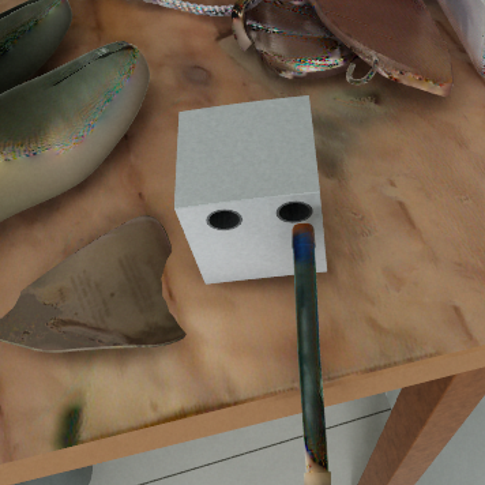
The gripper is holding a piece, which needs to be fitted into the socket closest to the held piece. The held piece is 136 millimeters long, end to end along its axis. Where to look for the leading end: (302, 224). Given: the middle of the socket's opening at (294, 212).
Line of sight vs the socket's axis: 53°
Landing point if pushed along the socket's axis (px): (301, 208)
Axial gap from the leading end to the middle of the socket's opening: 8 mm
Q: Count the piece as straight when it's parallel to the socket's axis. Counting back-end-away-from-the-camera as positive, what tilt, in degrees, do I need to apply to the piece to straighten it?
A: -15 degrees
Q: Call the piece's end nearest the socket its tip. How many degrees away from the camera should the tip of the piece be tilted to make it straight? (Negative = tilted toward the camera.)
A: 15°
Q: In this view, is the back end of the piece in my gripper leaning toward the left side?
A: Yes
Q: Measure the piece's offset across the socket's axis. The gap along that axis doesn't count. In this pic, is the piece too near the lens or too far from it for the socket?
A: Too near
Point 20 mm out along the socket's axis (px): (297, 255)
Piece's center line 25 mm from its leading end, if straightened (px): (307, 281)
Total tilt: 15°
